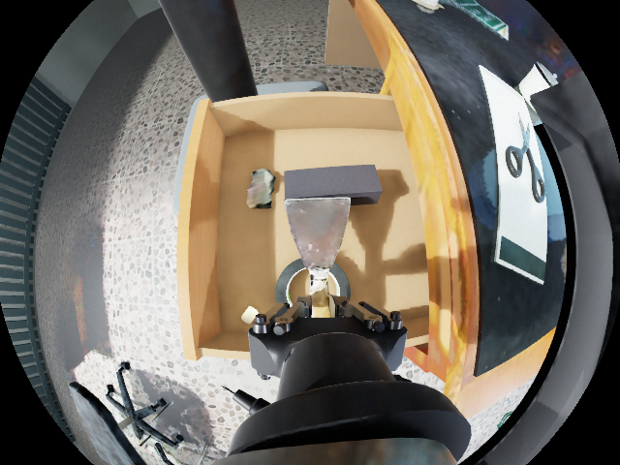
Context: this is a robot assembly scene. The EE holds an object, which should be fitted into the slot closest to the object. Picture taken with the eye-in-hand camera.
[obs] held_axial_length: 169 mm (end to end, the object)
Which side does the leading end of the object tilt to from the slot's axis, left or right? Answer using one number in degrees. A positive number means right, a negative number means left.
+4.2
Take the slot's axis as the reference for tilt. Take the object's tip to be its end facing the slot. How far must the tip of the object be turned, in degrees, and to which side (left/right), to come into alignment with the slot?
4.2 degrees, left
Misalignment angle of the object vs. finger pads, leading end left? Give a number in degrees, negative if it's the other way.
+1.7
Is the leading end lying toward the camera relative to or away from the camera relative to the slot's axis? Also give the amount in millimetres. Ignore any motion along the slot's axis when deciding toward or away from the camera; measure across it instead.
Unclear from this view: probably between 30.0 mm toward and 20.0 mm toward. I'd look again from closer, or from another side.
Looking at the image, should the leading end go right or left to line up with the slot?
right
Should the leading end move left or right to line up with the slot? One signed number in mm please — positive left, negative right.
-16.0
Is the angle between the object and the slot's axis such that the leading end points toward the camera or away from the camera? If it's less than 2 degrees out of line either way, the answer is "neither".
toward
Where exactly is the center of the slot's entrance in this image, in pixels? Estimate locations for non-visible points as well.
(331, 199)
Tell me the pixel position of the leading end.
(317, 197)
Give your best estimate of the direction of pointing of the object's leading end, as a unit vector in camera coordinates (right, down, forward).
[-0.03, -0.99, 0.15]
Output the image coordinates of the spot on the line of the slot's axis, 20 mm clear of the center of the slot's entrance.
(333, 213)
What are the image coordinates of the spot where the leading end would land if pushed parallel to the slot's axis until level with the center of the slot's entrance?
(316, 189)
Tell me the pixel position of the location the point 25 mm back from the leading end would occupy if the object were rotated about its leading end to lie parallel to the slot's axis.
(319, 217)
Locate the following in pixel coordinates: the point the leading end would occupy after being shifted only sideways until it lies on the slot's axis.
(332, 207)
